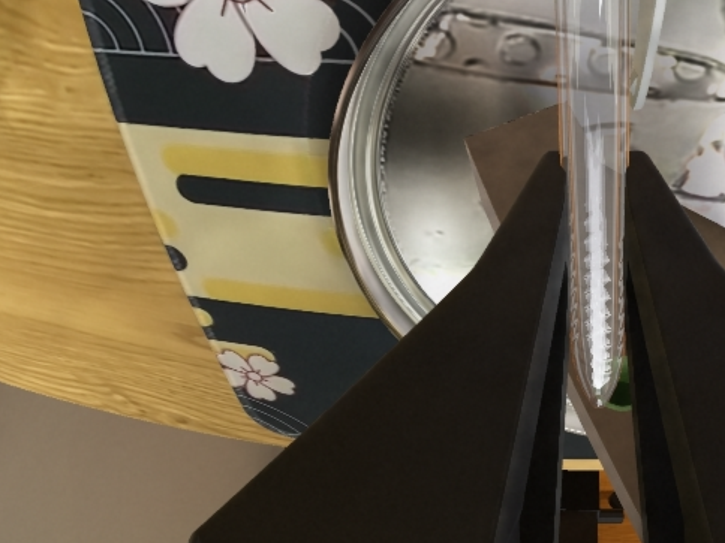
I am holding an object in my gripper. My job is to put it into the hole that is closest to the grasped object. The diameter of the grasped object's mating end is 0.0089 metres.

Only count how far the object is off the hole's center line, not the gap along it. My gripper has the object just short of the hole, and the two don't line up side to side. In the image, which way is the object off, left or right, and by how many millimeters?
Left, 4.7 mm

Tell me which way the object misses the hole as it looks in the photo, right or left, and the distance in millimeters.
Left, 4.7 millimeters

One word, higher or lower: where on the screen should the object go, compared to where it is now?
higher

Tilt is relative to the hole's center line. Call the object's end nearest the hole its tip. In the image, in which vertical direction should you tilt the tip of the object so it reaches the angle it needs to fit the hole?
Up

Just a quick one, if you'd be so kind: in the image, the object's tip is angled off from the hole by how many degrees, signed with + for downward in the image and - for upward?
+12°
